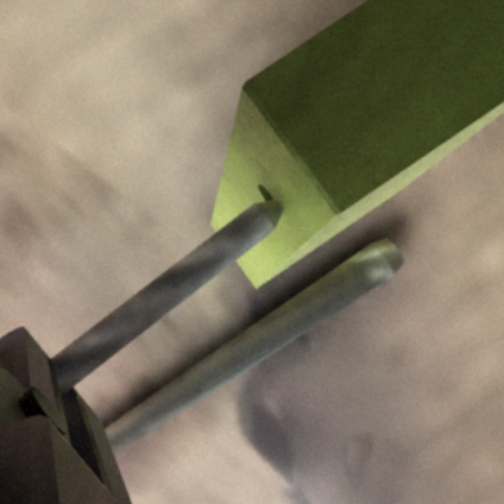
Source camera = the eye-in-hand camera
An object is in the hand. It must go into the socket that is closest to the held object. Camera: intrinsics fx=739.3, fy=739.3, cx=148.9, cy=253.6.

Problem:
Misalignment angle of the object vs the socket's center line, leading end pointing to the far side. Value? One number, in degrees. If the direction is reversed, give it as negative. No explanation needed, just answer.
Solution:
1
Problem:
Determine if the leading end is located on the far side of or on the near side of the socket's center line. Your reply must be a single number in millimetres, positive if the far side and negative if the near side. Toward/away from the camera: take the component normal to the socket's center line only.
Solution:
-5.9
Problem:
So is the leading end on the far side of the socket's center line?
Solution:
No
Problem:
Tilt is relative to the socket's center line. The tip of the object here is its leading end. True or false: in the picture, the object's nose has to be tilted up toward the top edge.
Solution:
False
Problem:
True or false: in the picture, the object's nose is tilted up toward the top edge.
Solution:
True
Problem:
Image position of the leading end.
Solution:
(279, 204)
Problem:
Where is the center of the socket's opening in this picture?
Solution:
(269, 199)
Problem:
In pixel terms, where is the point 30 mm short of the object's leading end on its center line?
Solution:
(118, 329)
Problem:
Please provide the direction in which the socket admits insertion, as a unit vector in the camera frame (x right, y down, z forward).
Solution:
[0.83, -0.56, 0.04]
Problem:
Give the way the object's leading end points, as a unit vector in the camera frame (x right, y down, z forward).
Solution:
[0.79, -0.61, 0.06]
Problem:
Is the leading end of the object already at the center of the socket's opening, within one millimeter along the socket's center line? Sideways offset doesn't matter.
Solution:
Yes
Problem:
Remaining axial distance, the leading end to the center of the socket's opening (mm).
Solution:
0.4 mm
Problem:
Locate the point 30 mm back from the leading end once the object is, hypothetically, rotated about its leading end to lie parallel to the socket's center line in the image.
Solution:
(111, 319)
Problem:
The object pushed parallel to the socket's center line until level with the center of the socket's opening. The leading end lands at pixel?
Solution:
(282, 203)
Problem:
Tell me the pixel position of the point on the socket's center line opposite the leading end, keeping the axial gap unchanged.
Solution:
(266, 201)
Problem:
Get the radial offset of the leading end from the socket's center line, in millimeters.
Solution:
6.1 mm
